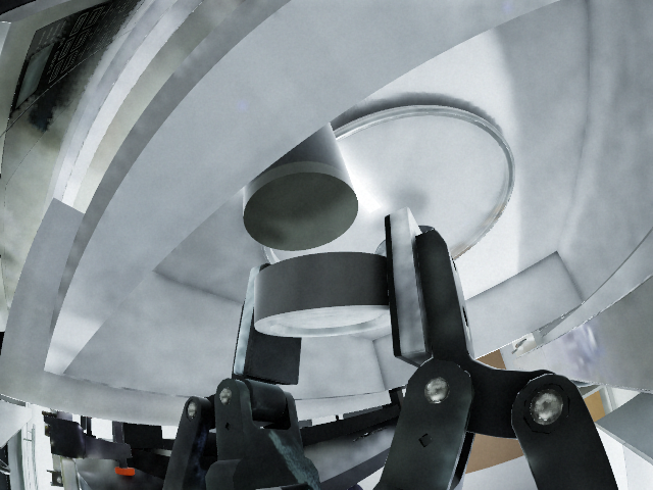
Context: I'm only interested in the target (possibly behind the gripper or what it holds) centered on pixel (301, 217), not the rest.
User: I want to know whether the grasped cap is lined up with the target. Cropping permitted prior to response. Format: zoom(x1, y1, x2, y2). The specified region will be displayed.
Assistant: zoom(170, 90, 450, 370)
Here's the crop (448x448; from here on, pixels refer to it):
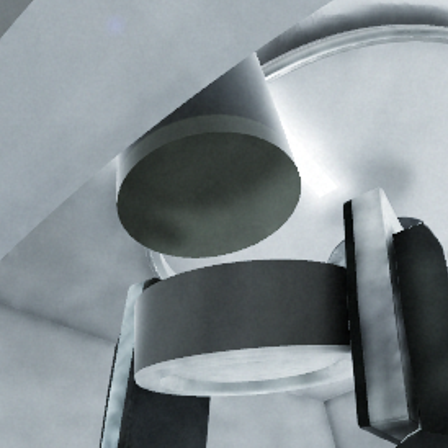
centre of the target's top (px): (210, 204)
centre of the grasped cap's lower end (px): (252, 306)
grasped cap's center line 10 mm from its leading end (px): (257, 362)
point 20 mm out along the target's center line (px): (224, 282)
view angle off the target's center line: 49°
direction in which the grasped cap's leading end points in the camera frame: [-0.08, -0.90, 0.43]
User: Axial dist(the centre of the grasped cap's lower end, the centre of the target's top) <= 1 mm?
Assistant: no
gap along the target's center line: 28.1 mm
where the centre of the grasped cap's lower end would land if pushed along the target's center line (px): (226, 189)
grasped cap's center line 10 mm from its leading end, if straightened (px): (263, 359)
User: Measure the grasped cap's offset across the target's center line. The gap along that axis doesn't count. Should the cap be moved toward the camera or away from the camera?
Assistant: away from the camera
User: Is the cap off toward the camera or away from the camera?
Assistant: toward the camera
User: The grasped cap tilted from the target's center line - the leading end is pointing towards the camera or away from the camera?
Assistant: towards
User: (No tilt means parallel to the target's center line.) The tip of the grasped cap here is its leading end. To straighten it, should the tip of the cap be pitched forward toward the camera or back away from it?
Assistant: The tip should be pitched back away from the camera.
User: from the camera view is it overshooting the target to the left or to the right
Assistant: to the right
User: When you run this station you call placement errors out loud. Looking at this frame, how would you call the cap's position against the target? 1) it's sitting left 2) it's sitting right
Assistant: 2
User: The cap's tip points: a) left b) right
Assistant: b
